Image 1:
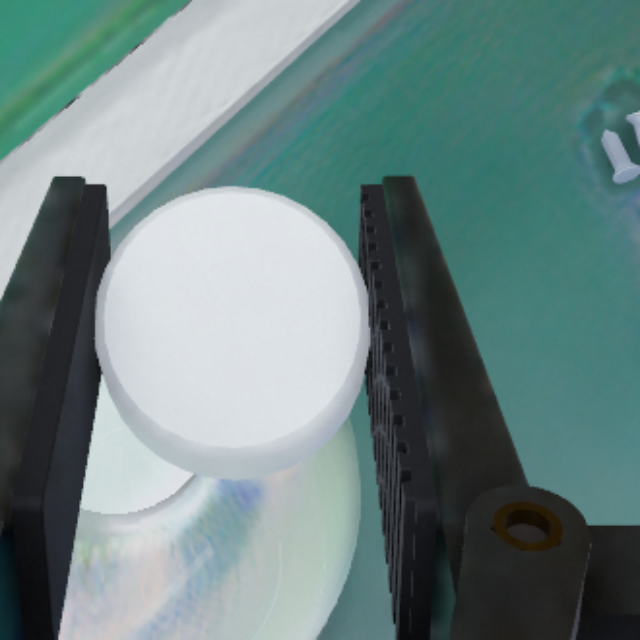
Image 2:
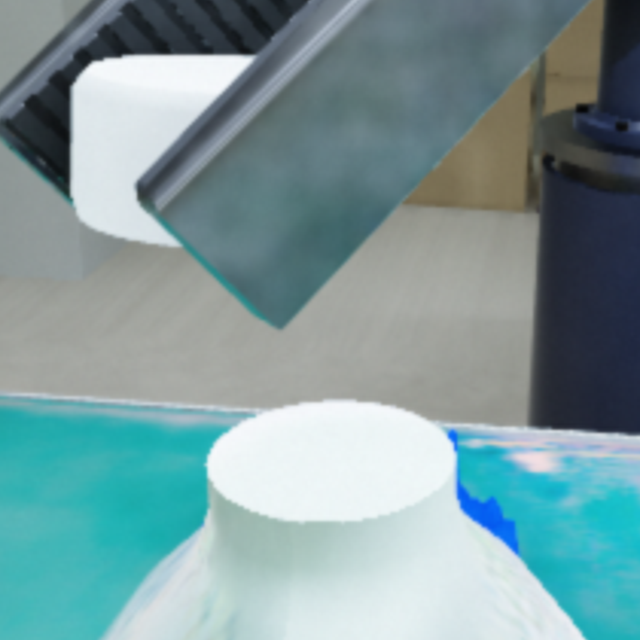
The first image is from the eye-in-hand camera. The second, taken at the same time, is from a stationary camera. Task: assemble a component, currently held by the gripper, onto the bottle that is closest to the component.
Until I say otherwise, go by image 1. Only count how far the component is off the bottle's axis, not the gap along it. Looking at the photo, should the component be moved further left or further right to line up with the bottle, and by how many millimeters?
Further left, 18.8 mm

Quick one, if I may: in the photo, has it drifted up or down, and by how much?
Up, 3.1 mm

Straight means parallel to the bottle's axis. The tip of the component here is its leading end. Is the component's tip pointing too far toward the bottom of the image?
No

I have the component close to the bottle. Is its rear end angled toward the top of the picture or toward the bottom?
Bottom

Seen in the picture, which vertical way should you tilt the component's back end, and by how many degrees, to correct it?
Up, 3°
